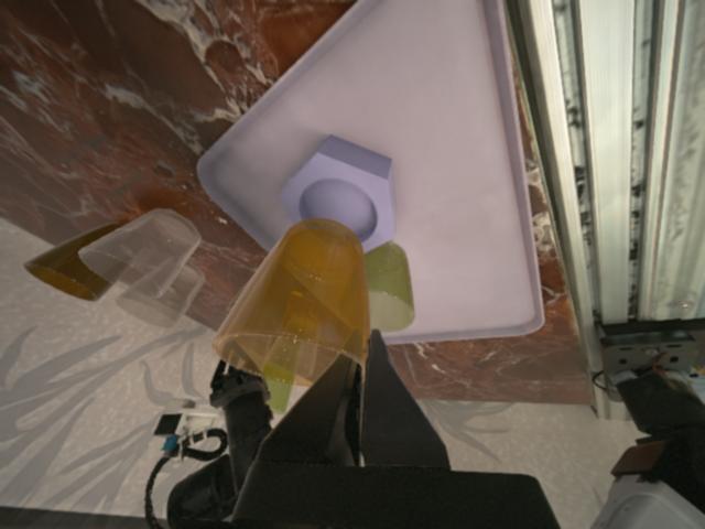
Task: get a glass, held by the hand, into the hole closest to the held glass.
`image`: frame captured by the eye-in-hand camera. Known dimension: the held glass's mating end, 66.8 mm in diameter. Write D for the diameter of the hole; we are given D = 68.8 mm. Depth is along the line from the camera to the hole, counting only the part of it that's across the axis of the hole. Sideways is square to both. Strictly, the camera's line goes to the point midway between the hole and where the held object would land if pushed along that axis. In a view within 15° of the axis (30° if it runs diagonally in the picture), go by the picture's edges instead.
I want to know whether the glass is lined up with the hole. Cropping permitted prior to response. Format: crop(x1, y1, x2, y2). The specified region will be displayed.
crop(110, 90, 430, 410)
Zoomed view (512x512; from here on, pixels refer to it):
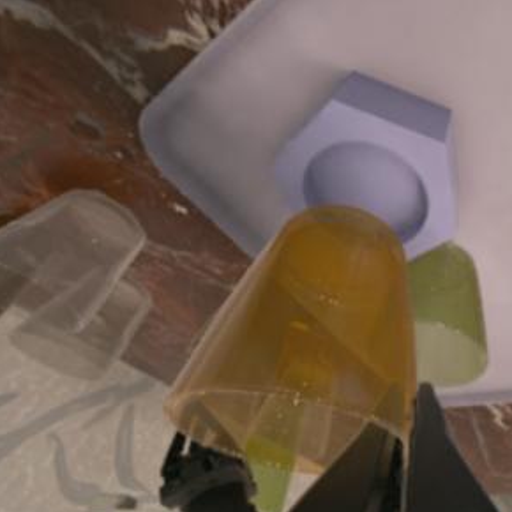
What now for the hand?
Swing the glass's tail end 6° to the left, pivoting on its leading end. Move the glass 9 mm toward the viewer. Then guide it straight in.
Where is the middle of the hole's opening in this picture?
[364, 202]
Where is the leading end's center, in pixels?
[344, 250]
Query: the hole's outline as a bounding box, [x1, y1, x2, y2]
[302, 141, 428, 249]
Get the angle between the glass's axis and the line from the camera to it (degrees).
46
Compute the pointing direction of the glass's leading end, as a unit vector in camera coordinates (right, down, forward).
[0.10, -0.75, 0.65]
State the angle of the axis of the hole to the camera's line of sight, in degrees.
38
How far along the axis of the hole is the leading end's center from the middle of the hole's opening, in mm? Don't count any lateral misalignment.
31 mm
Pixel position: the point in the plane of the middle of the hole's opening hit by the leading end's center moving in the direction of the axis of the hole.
[359, 213]
